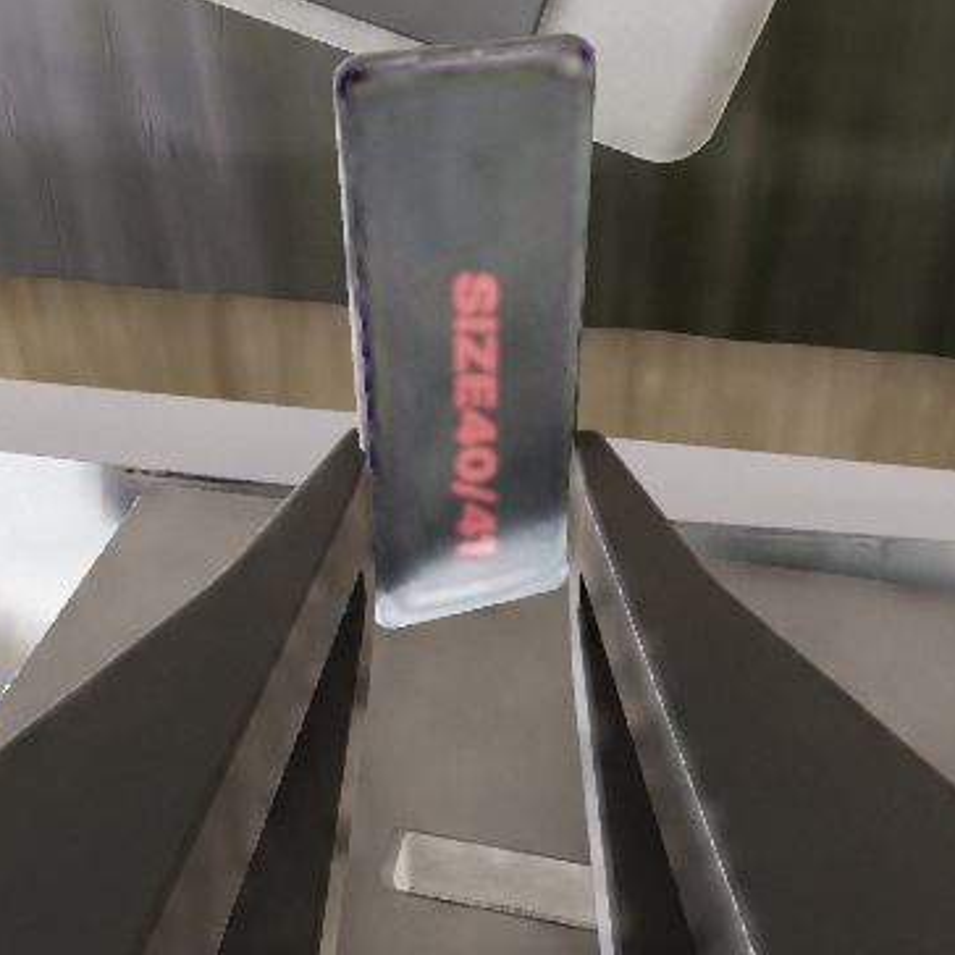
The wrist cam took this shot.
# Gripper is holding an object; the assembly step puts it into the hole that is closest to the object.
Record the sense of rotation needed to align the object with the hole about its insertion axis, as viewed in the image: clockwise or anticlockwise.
clockwise
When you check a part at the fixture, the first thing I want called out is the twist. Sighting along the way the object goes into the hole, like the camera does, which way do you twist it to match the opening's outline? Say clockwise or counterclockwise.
clockwise
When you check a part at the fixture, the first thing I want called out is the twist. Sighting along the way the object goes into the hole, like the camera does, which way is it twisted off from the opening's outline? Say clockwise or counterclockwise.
counterclockwise
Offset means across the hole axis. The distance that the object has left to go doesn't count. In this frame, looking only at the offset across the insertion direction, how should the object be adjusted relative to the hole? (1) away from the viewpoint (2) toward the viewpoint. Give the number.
2
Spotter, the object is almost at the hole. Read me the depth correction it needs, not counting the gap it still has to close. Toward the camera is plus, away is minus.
+12 mm
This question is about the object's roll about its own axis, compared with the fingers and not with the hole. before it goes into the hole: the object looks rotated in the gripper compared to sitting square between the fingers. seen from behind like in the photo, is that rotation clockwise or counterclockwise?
counterclockwise
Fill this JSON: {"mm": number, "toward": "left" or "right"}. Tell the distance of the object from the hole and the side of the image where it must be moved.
{"mm": 4, "toward": "right"}
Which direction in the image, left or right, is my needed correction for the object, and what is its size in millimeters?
Right, 4 mm
